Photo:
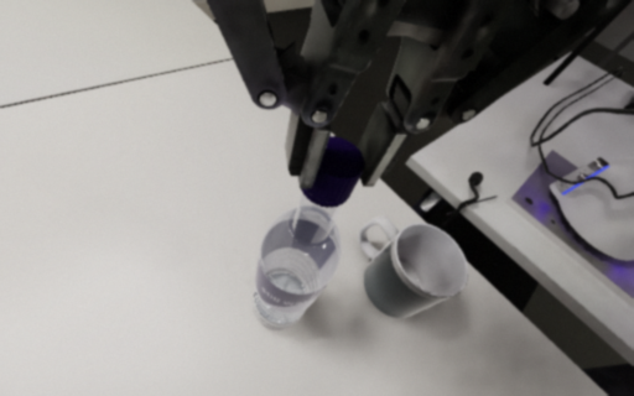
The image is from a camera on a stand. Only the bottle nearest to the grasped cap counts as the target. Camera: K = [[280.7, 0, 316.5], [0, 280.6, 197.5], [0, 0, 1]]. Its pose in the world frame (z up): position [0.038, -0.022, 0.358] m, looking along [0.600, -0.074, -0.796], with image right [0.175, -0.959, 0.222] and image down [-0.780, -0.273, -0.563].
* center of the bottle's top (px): [312, 224]
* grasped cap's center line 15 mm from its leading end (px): [332, 168]
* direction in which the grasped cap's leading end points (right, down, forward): [-0.23, 0.58, 0.79]
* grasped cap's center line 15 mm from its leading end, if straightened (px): [332, 169]
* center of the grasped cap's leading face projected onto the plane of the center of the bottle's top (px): [312, 217]
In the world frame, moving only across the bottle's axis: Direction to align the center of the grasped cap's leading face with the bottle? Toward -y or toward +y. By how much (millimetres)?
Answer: 0.9 mm -y
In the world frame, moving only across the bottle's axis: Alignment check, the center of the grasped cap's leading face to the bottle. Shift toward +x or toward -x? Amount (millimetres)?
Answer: 5.7 mm -x
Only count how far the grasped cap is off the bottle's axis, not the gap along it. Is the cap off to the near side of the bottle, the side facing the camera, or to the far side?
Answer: far
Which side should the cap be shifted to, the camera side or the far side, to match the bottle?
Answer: The camera side, 5.5 mm.
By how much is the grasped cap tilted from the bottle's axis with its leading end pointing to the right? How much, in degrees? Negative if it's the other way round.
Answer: 0
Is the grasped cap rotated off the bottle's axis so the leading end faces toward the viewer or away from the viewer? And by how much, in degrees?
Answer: 1 degree toward
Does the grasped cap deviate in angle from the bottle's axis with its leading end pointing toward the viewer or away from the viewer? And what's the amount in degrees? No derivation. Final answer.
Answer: 1 degree toward
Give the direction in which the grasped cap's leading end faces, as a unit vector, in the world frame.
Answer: [-0.02, 0.00, -1.00]
